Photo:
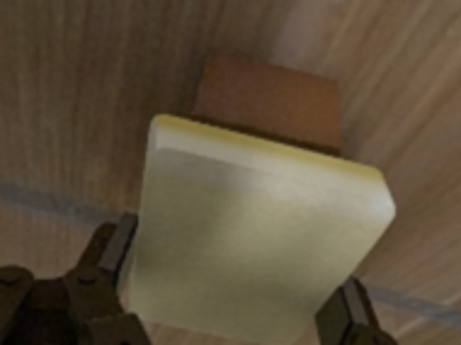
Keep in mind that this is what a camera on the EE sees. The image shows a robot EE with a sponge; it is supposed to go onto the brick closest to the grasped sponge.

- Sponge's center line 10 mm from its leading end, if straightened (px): x=230, y=258
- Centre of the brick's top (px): x=236, y=217
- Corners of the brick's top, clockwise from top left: x=191, y=111, x=344, y=148, x=266, y=285, x=163, y=263
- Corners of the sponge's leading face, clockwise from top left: x=155, y=108, x=383, y=166, x=282, y=314, x=132, y=282
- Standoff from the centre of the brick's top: 15.1 mm
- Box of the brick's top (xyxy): [163, 111, 344, 285]
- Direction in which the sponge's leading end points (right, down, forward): [0.10, -0.73, 0.68]
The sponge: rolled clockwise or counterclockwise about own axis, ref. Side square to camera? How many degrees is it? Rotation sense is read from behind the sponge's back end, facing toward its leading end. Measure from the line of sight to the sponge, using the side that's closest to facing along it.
9 degrees clockwise
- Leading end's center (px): x=233, y=235
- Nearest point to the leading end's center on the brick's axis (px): x=232, y=248
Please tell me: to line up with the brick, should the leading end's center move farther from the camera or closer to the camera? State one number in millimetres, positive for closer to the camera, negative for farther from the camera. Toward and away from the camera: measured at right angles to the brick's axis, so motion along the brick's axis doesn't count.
-8.6
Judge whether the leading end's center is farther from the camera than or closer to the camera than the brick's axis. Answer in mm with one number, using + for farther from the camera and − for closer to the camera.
-8.6
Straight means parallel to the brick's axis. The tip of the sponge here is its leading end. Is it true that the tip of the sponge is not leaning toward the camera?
Yes
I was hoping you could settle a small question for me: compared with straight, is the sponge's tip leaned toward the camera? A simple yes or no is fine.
No
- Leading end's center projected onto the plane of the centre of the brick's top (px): x=238, y=204
